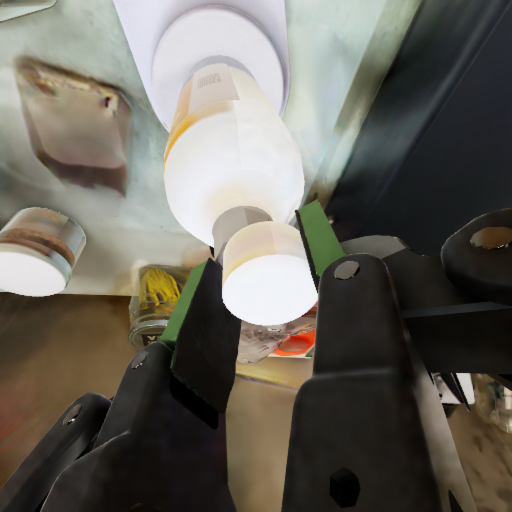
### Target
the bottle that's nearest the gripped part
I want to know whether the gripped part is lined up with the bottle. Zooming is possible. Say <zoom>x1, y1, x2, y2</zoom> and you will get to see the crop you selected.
<zoom>180, 180, 350, 350</zoom>
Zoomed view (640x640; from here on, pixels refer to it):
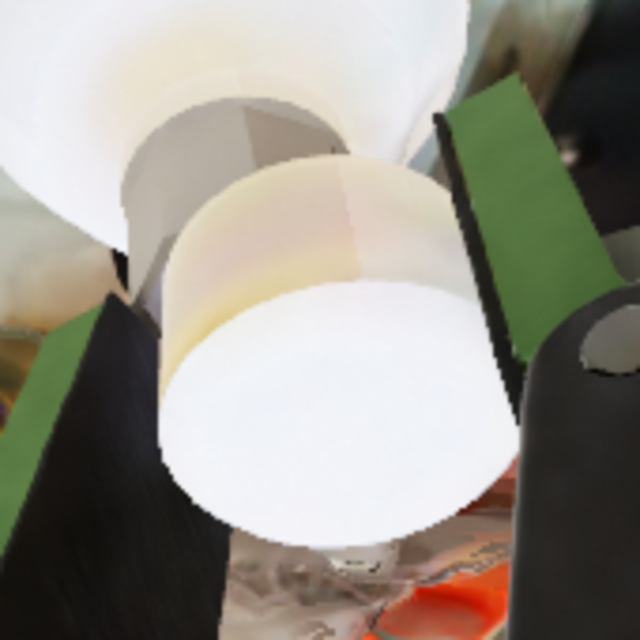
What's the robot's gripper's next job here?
Swing the gripped part's back end 2° right and 6° away from the camera, pivoting on its leading end. Shift the gripped part 7.2 mm left and 4.9 mm away from the camera. Then push it straight on.
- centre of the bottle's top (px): [257, 299]
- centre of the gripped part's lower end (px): [325, 293]
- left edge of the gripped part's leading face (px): [166, 319]
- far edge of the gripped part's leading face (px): [342, 403]
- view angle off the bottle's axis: 46°
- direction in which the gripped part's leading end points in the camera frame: [-0.08, -0.63, 0.77]
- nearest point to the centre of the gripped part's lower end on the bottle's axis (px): [263, 338]
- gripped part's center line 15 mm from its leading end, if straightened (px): [351, 409]
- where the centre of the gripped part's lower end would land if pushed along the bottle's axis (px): [316, 255]
